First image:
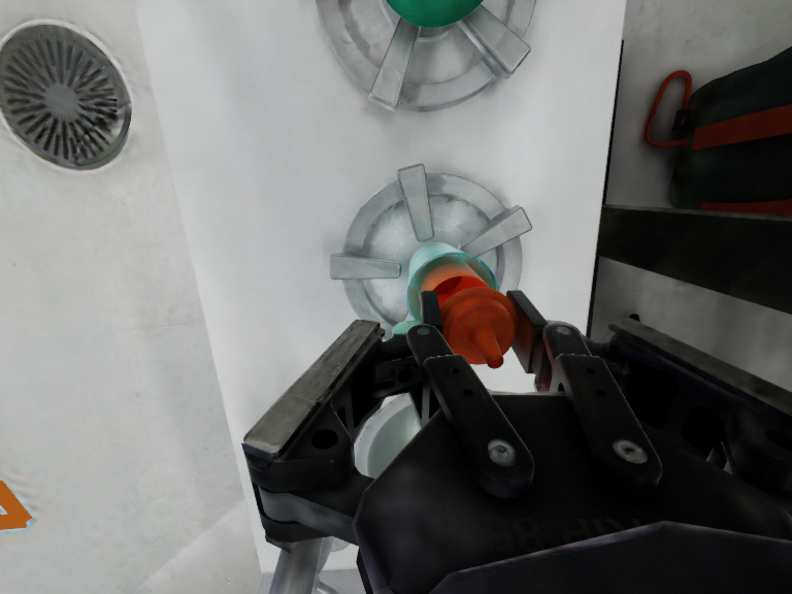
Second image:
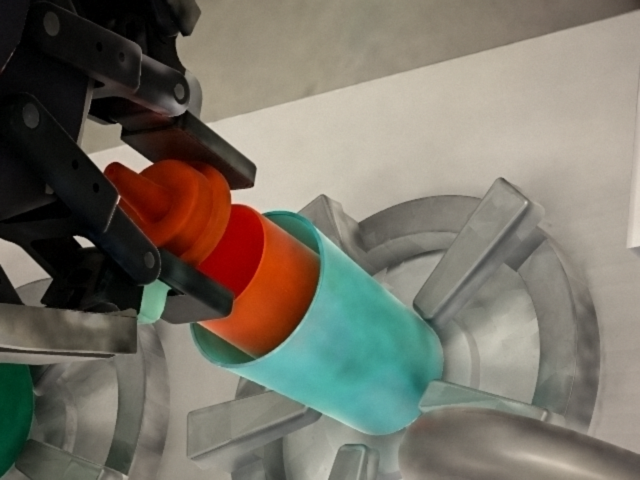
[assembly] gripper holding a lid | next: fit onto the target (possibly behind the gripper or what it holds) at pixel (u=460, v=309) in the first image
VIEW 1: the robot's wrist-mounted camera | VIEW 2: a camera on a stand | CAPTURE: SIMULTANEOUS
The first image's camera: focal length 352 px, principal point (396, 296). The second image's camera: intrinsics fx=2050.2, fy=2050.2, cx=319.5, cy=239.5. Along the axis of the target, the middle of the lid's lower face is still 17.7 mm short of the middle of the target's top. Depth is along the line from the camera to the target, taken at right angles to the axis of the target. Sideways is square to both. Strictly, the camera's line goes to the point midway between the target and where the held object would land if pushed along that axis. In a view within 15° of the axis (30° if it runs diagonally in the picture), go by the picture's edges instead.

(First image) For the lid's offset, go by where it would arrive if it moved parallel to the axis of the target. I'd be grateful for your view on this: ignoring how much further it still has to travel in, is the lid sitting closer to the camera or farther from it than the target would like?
farther
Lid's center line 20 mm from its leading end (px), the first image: (488, 347)
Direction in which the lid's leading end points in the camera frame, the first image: [-0.04, -0.38, 0.93]
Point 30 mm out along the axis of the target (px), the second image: (144, 214)
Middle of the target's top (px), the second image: (215, 259)
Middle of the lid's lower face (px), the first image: (475, 324)
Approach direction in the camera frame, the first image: [-0.02, -0.30, 0.95]
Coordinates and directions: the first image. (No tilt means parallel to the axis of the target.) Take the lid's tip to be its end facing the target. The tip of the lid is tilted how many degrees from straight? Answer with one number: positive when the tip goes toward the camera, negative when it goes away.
+4.7°
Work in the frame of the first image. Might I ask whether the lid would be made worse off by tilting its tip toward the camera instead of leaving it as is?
Yes
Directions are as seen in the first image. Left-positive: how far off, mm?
-2.4 mm
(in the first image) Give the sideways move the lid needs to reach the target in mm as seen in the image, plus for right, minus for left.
-2.4 mm
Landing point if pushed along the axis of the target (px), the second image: (219, 249)
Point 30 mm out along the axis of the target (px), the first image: (474, 334)
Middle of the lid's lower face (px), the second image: (178, 222)
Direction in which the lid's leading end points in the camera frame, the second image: [0.53, 0.44, 0.72]
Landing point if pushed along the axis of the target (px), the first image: (466, 310)
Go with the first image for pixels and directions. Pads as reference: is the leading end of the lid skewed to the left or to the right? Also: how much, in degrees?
3.6° left
